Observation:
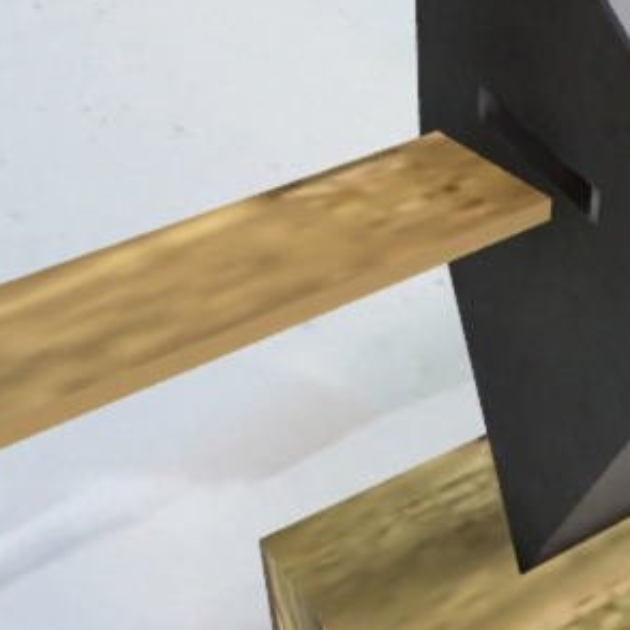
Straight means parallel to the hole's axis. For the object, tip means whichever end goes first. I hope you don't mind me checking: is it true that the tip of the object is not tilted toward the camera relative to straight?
Yes

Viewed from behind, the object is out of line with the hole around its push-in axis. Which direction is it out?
Counterclockwise

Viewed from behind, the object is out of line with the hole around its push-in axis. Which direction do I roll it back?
Clockwise

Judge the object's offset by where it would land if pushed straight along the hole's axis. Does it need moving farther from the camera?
No.

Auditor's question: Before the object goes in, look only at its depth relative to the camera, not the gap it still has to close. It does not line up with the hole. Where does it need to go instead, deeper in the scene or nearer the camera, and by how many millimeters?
Nearer the camera, 2 mm

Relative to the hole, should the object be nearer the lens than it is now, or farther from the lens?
Nearer
